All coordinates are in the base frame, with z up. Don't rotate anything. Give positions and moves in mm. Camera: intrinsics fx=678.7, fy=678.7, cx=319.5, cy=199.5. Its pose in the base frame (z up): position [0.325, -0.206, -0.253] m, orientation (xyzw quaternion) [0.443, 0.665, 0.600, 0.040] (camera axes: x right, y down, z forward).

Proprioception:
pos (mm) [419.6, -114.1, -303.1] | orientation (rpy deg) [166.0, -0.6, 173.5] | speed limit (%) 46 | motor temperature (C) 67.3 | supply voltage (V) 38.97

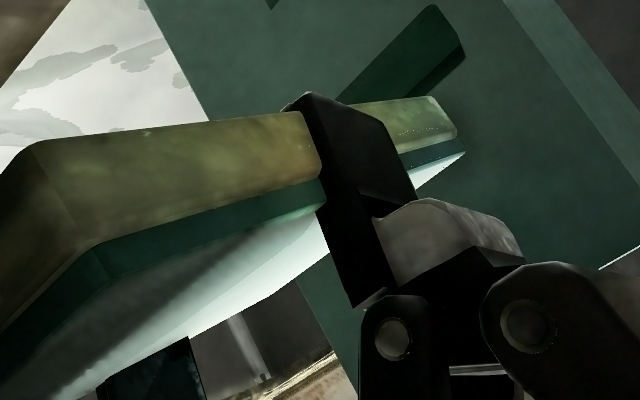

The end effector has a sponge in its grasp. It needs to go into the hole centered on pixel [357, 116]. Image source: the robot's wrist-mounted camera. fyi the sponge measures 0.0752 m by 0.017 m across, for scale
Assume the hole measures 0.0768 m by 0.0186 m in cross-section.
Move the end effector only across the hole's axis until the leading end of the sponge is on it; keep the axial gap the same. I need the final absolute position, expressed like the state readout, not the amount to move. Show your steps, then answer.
Now at [419.6, -114.1, -303.1]
Move by [-6.8, 0.0, -23.6]
x: 419.6 - 6.8 = 412.8
y: -114.1 + 0.0 = -114.1
z: -303.1 - 23.6 = -326.7
Answer: [412.8, -114.1, -326.7]
